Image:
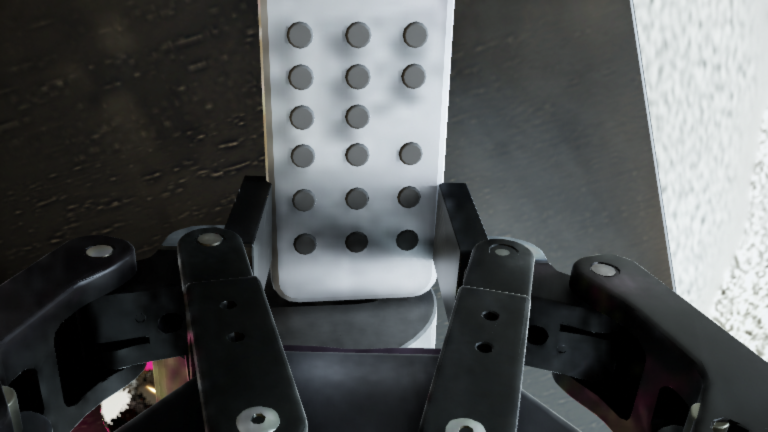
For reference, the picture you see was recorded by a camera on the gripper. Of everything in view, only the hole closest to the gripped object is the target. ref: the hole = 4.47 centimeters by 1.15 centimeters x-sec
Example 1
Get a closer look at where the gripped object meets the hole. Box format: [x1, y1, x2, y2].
[150, 2, 580, 432]
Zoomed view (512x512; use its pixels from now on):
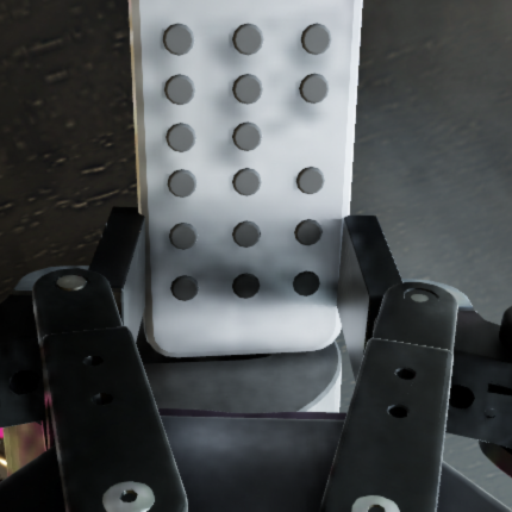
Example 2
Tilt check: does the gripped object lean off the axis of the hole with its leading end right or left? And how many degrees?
0 degrees
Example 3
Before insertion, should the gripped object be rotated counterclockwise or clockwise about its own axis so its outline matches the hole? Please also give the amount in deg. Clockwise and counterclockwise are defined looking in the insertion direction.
0 degrees
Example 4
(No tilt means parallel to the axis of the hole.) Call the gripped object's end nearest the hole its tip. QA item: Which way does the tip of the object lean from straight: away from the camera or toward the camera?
The tip leans 4° away from the camera.
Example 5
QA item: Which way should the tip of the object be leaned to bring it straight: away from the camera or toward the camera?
The tip should be leaned 4° toward the camera.
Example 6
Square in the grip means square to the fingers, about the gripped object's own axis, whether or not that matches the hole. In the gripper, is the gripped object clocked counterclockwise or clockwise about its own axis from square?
counterclockwise
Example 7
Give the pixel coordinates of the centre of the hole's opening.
[173, 350]
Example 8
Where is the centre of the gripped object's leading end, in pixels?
[243, 346]
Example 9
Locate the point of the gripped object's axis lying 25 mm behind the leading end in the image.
[244, 246]
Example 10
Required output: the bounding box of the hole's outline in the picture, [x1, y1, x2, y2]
[71, 336, 271, 365]
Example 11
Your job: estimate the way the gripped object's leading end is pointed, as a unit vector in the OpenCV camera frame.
[-0.02, 0.91, 0.42]
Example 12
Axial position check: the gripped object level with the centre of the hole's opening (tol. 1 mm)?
yes
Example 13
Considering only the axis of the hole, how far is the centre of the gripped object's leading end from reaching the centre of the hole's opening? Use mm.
0.9 mm
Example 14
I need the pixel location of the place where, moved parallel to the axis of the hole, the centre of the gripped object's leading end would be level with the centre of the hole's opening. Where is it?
[243, 350]
